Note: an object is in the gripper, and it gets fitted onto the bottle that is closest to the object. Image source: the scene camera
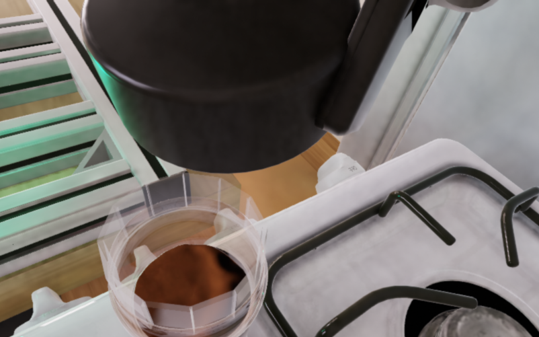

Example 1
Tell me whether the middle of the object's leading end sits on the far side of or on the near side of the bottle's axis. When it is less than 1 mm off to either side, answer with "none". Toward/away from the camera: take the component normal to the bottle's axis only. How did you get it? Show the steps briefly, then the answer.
Lower end at (231, 82), bottle at (186, 232)
Gap along the axis ≈ 33.8 mm
Pushed straight on, it lands at (227, 184)
Its miss has a component of 46.9 px to the far side
Scale that way ≈ 2.77 px/mm
Offset = 46.9 / 2.77 = 16.9 mm
So: Far side

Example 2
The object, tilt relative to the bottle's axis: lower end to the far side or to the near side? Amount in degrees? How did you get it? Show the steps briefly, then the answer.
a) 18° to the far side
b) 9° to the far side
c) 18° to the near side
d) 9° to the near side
Lower end at (231, 82)
10 mm back along its center line: (226, 41)
If it were straight, that would be at (233, 37)
The difference has a component of 3.7 px to the near side
At about 2.53 px/mm, that's 3.7 / 2.53 = 1.5 mm
Its upper end leans asin(1.5 / 10) = 9° that way, so its lower end points to the far side
So: b
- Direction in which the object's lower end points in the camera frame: [0.00, 0.47, 0.88]
